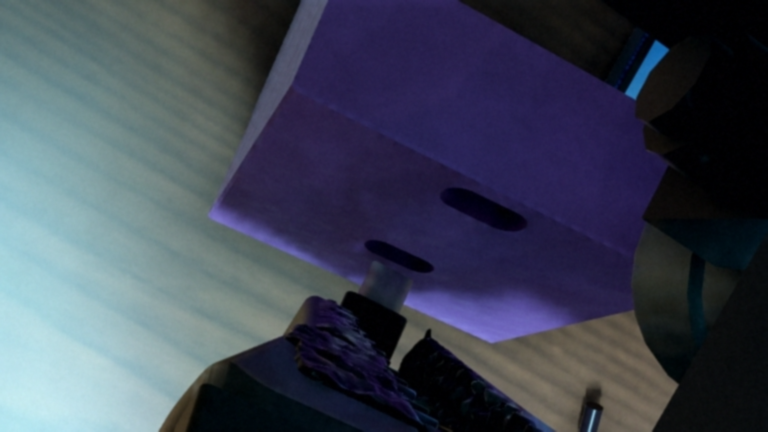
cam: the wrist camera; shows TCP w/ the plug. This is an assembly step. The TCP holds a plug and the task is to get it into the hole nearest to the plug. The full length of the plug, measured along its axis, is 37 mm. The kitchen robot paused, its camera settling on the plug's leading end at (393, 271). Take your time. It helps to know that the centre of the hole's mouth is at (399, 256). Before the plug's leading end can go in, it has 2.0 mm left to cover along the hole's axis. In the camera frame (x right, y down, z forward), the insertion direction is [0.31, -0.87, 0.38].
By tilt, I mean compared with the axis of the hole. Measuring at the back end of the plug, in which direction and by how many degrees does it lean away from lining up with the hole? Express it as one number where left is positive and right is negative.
+6°
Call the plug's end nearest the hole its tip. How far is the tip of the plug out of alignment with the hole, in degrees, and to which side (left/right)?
6 degrees, right
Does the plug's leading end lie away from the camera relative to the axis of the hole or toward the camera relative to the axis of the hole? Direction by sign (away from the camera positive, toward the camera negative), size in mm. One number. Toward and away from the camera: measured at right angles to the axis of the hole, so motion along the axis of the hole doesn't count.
+2
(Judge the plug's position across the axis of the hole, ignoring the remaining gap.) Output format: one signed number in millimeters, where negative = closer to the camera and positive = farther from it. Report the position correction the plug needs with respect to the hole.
-2
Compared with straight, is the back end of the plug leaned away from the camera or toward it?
Away from the camera
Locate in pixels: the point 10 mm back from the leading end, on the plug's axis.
(369, 322)
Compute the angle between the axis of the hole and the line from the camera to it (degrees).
70°
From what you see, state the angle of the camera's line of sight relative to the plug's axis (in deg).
79°
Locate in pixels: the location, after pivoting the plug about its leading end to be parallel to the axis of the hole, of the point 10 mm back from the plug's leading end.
(375, 323)
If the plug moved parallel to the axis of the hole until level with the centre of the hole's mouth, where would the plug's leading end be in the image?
(396, 260)
